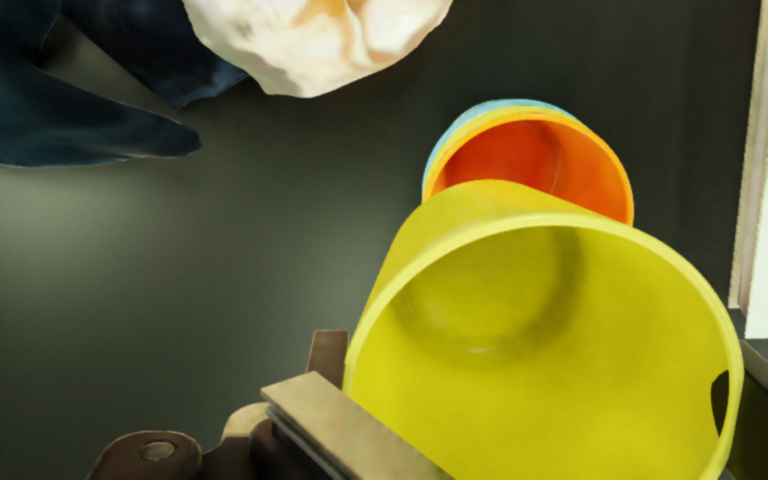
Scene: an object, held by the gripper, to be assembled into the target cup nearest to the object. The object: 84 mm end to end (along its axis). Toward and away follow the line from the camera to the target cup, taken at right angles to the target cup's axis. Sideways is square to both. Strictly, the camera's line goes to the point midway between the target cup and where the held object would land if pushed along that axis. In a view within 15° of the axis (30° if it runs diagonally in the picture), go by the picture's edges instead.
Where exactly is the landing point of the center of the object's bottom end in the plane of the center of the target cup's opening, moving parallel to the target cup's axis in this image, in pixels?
(470, 214)

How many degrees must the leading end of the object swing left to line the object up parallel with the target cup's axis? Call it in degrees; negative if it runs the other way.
-4

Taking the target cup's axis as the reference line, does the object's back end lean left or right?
right

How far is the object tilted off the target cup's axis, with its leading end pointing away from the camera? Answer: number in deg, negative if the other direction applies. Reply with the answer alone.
0

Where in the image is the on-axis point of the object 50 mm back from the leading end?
(511, 339)

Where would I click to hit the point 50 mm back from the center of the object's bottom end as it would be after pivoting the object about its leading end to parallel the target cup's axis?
(498, 344)

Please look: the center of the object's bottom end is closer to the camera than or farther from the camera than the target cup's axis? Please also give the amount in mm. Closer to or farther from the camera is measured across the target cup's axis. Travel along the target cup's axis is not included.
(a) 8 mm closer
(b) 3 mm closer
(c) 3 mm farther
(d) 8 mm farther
a

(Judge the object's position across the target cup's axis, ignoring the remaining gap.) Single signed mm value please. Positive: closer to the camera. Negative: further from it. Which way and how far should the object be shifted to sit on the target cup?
-8

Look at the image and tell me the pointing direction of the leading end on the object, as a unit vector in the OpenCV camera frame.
[-0.01, -0.28, 0.96]

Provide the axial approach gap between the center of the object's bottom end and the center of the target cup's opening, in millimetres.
61 mm

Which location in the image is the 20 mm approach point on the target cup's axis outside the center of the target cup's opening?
(534, 234)

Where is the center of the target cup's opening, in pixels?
(526, 219)

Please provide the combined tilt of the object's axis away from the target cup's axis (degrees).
4 degrees
